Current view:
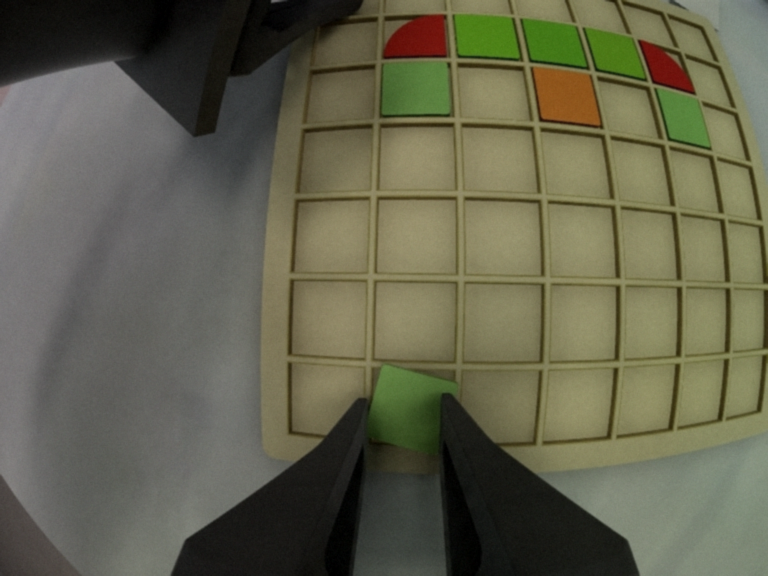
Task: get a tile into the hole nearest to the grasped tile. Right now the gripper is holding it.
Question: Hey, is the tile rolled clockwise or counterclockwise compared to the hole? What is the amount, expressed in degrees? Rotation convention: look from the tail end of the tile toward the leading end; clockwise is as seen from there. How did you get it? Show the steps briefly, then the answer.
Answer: Across its leading end, its midline runs from [373, 397] to [447, 417]
Matched to the hole, that would run from [372, 406] to [449, 409]
So it's rolled about 13° clockwise
Answer: clockwise, 13°
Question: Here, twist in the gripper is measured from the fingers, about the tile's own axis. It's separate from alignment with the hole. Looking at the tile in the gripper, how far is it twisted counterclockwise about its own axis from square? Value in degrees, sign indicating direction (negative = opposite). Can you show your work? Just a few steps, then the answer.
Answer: Across its leading end, its midline runs from [373, 397] to [447, 417]
Square in the fingers, that would run from [372, 406] to [449, 408]
So it's rolled about 14° clockwise
Answer: -14
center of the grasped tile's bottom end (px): [410, 408]
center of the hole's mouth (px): [411, 408]
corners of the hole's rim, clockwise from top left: [372, 368], [454, 370], [450, 446], [370, 442]
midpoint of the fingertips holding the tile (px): [403, 410]
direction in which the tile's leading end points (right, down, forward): [0.11, 0.09, 0.99]
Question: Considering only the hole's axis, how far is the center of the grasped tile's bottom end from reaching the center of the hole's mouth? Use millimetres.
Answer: Hard to tell when looking along the axis: about 0 to 12 mm. A side view would settle it.
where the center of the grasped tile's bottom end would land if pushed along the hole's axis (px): [410, 407]
